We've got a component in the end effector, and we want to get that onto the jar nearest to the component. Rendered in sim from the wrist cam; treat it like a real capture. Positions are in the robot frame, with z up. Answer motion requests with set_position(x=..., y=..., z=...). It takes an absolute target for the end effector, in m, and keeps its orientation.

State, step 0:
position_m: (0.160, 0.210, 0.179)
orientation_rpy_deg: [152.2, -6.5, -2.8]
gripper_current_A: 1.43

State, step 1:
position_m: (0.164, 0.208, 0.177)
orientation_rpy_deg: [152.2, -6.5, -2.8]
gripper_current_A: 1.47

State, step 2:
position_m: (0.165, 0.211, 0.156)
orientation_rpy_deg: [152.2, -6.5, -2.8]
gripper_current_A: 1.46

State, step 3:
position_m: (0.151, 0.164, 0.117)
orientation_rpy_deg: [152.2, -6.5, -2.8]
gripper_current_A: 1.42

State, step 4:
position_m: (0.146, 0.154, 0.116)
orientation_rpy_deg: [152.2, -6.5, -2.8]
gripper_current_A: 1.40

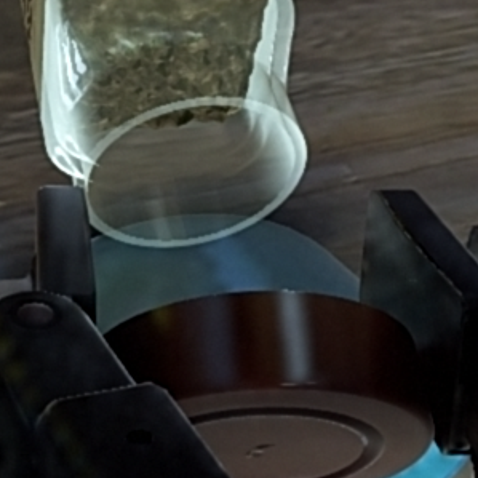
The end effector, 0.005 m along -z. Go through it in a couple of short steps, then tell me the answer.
Now at (0.146, 0.154, 0.116)
Move by (0.000, 0.000, -0.005)
x: 0.146 + 0.000 = 0.146
y: 0.154 + 0.000 = 0.154
z: 0.116 - 0.005 = 0.111
Answer: set_position(x=0.146, y=0.154, z=0.111)

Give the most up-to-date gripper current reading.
1.40 A
